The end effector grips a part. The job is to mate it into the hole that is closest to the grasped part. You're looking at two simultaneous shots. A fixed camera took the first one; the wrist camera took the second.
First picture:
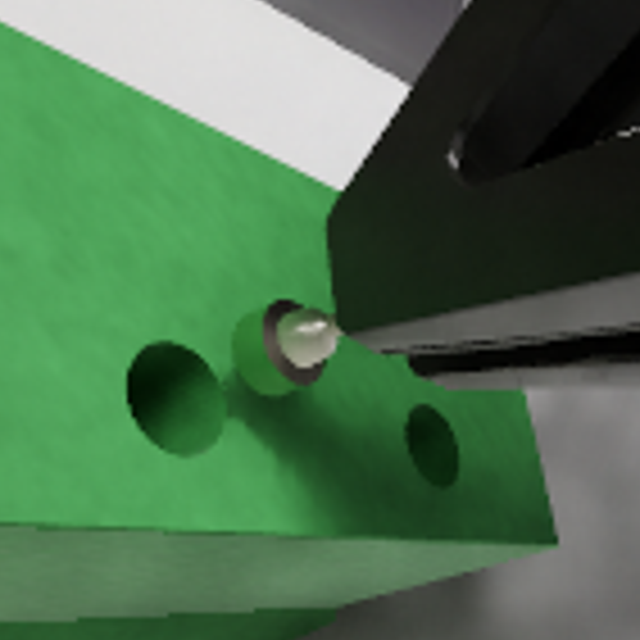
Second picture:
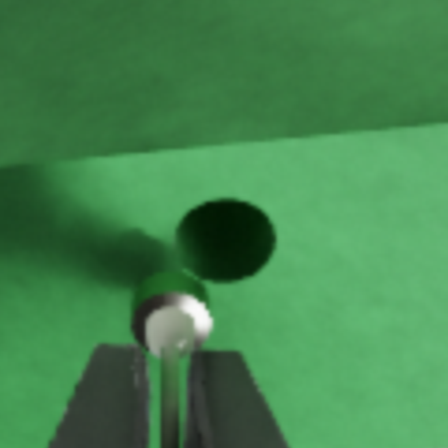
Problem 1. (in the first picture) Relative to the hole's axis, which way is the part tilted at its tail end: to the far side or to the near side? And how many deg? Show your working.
Leading end at (265,354)
10 mm back along its center line: (342,321)
If it were straight, that would be at (342,316)
The difference has a component of 1.4 px to the near side
At about 6.46 px/mm, that's 1.4 / 6.46 = 0.2 mm
Its tail end leans asin(0.2 / 10) = 1° that way, so its leading end points to the far side
=> 1 degree to the near side
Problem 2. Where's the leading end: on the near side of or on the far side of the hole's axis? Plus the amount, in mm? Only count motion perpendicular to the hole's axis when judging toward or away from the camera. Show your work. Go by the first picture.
The first picture: leading end at (265,354), hole at (178,398)
The second picture: leading end at (170,303), hole at (224,241)
Let g be the gap along the axis, d the offset away from the first picture's camera, and s the offset downward in the first picture
s ≈ -0.1 mm
In the first picture it looks 9.0 mm out along the axis: 0.68 g + 0.73 d = 9.0
In the second picture it looks -6.2 mm across the axis (right is positive): -0.86 d - 0.51 s = -6.2
Solving: g = 5.4 mm, d = 7.3 mm
=> 7.3 mm to the far side
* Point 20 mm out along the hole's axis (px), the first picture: (337,319)
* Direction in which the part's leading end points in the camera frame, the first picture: [-0.79, 0.31, 0.52]
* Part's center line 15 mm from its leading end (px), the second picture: (170,390)
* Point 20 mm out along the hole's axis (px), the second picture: (232,360)
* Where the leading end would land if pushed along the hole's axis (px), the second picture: (170,274)
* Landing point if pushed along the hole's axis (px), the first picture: (228,372)
